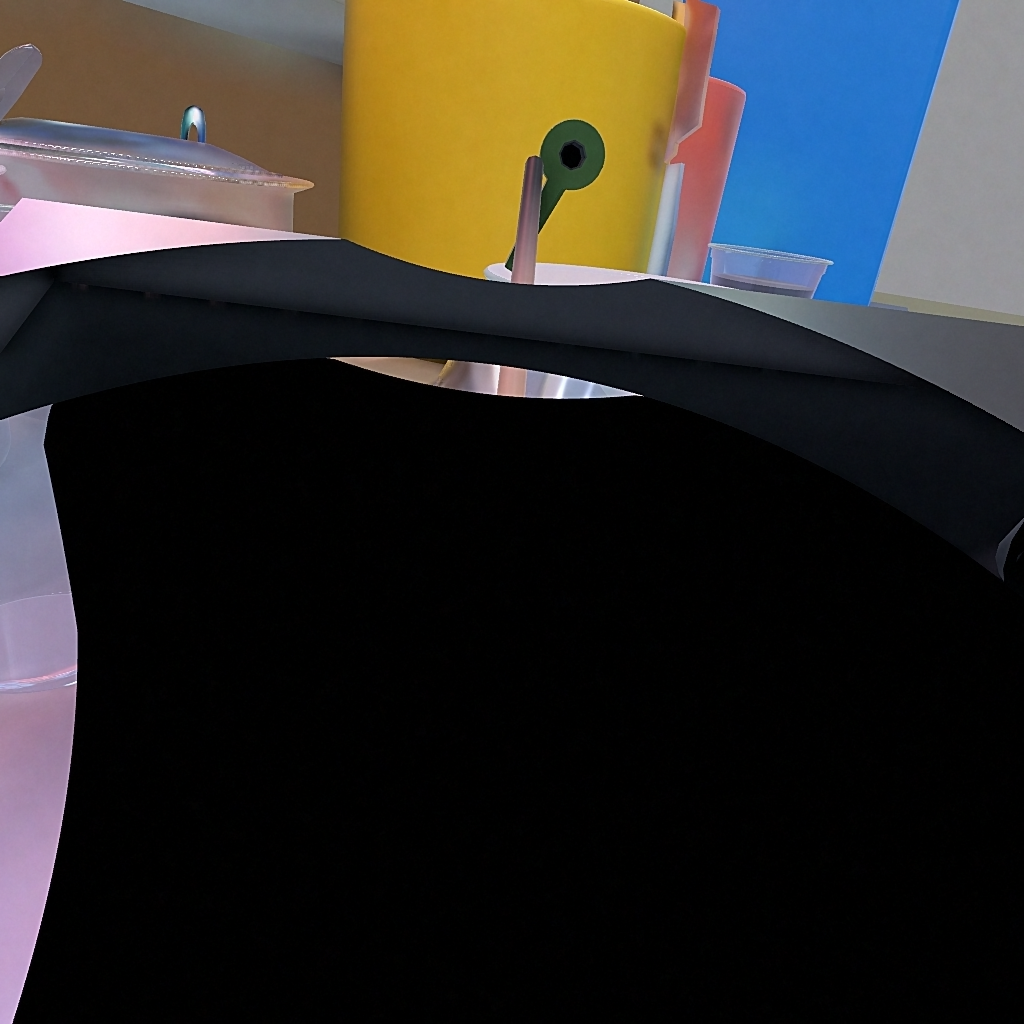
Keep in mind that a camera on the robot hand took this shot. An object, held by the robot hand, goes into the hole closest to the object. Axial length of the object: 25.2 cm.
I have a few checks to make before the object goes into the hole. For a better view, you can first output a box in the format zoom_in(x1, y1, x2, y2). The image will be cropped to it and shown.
zoom_in(430, 70, 590, 230)
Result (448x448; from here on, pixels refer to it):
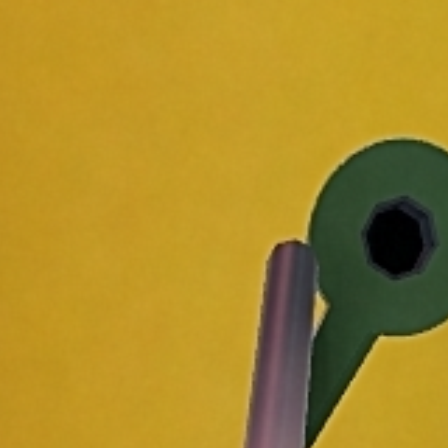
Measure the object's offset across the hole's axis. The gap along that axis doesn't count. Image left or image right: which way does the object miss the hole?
Image left
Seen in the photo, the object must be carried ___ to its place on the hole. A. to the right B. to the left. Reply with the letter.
A
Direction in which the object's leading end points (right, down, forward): [0.07, -0.80, 0.60]
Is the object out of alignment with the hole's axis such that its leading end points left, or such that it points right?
Right
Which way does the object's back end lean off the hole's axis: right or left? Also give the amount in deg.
3° left
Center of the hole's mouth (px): x=399, y=238
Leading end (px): x=292, y=263
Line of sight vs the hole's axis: 3°
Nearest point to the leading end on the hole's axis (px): x=402, y=237
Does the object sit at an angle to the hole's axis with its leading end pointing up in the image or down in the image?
Up
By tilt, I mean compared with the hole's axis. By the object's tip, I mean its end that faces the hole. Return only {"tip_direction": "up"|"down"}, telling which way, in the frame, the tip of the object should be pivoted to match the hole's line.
{"tip_direction": "down"}
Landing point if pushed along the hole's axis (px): x=292, y=264
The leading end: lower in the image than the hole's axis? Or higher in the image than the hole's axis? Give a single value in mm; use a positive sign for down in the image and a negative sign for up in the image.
2.2
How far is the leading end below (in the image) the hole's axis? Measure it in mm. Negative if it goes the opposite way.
2.2
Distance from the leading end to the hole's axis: 10.4 mm
